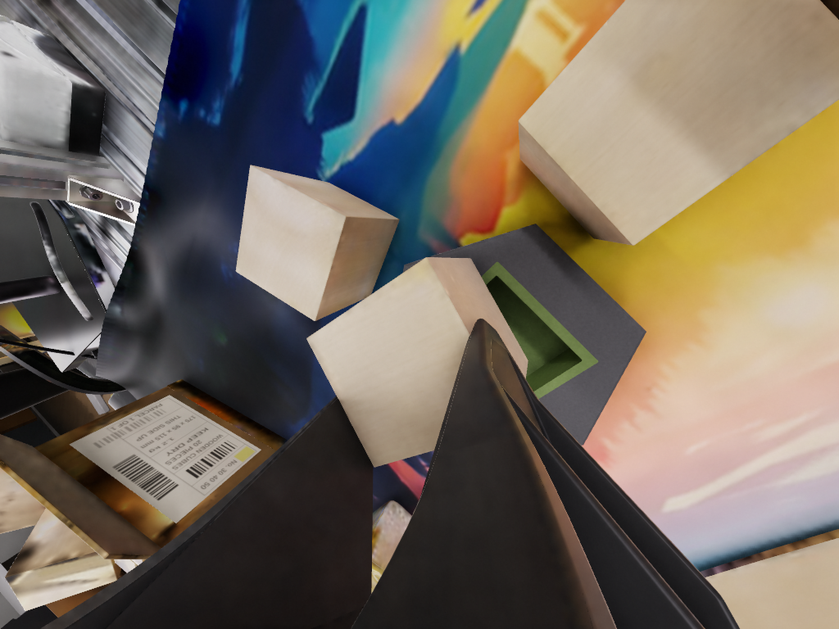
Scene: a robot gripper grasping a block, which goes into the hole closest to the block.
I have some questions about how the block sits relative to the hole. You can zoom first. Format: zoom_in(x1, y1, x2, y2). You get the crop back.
zoom_in(260, 110, 680, 530)
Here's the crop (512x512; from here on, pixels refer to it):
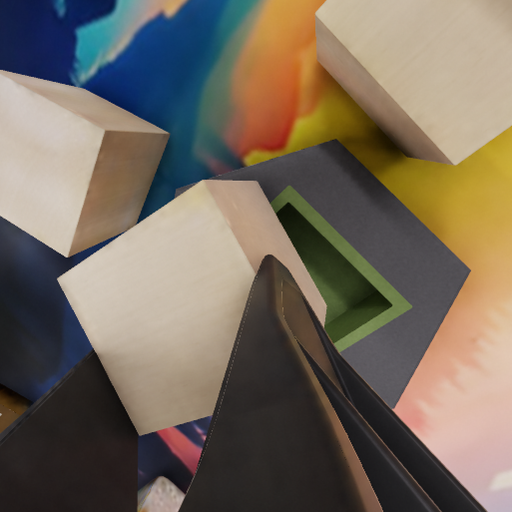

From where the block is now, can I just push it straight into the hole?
Not yet. Tilt the block's rear end 6 deg right and 4 deg away from the camera, pivoting on its leading end. Turn it 14 deg counterclockwise, as seen from its rear end. Move the block 25 mm right and 2 mm away from the camera. Then slide it straight in.

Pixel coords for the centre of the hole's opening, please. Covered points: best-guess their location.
(283,297)

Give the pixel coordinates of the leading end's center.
(229,274)

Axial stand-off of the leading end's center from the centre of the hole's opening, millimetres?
5 mm

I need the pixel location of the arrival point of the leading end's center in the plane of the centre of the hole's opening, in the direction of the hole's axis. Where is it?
(232,270)

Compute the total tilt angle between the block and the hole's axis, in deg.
7 deg
